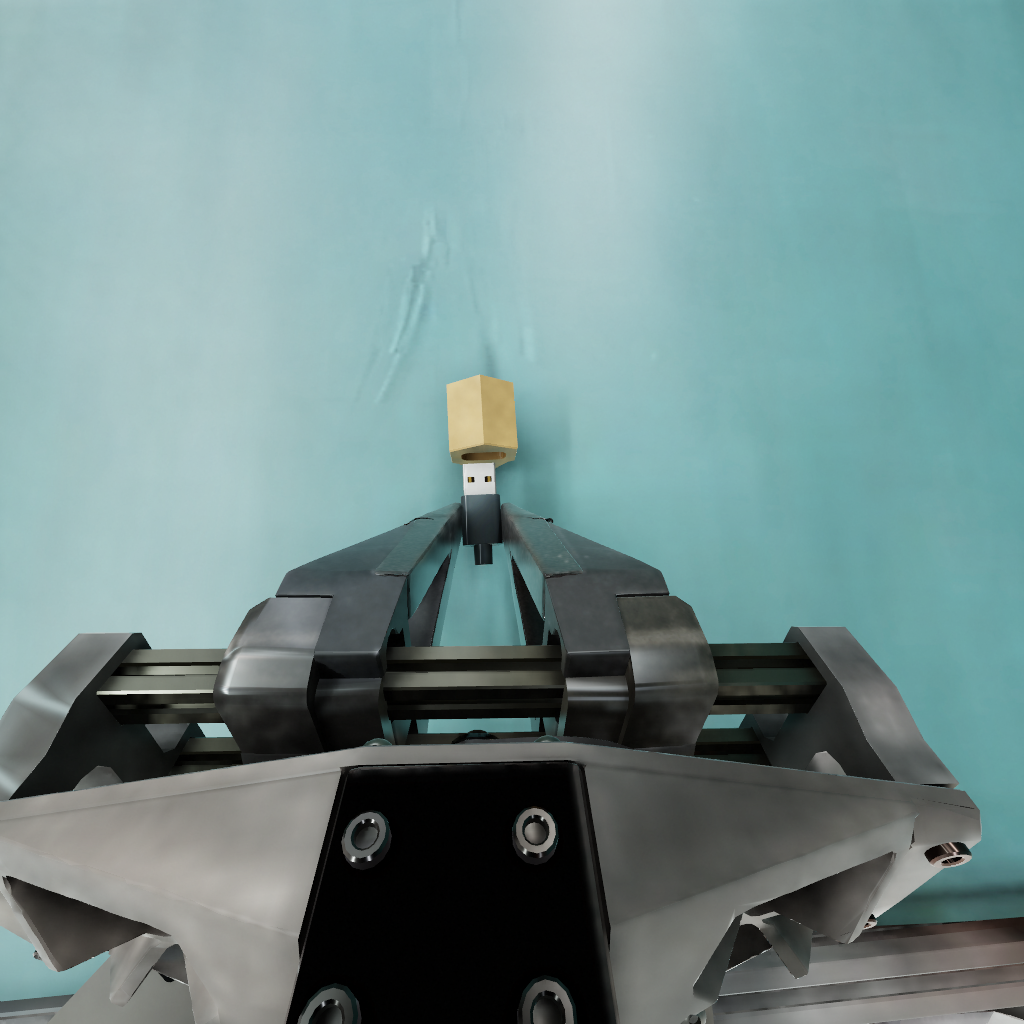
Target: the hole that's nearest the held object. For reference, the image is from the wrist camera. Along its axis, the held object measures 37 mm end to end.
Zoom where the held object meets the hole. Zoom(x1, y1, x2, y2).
zoom(380, 430, 550, 600)
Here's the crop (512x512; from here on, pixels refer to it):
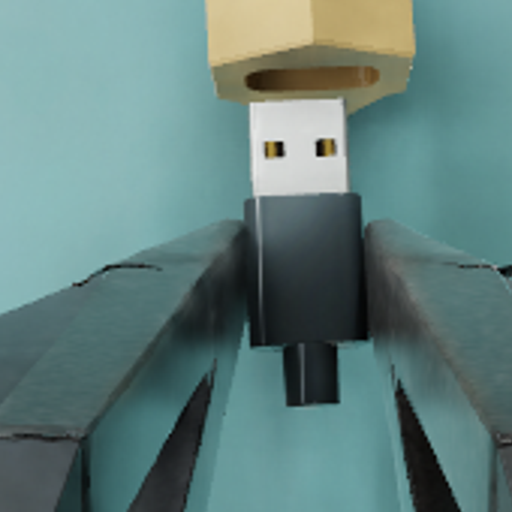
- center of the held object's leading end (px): (297, 106)
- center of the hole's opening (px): (312, 79)
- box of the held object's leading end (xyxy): [247, 98, 346, 113]
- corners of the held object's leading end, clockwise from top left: (247, 102), (346, 98), (345, 109), (249, 113)
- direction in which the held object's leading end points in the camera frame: [-0.06, -0.98, 0.19]
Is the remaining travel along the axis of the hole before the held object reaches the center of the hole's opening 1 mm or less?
no
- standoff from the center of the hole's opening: 5.0 mm
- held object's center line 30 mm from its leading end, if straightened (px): (310, 348)
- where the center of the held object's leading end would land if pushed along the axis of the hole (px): (295, 67)
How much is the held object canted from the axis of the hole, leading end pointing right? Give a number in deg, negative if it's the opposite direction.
0.2
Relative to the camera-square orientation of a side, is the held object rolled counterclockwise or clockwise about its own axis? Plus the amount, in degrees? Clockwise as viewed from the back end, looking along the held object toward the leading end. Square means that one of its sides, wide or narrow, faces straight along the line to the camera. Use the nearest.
clockwise, 0.3°
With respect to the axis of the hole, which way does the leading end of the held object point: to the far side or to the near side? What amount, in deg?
far side, 1.0°
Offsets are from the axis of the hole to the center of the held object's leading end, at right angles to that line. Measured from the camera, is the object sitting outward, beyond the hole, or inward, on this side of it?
Inward
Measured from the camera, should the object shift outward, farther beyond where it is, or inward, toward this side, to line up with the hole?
Outward
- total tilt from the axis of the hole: 1.0°
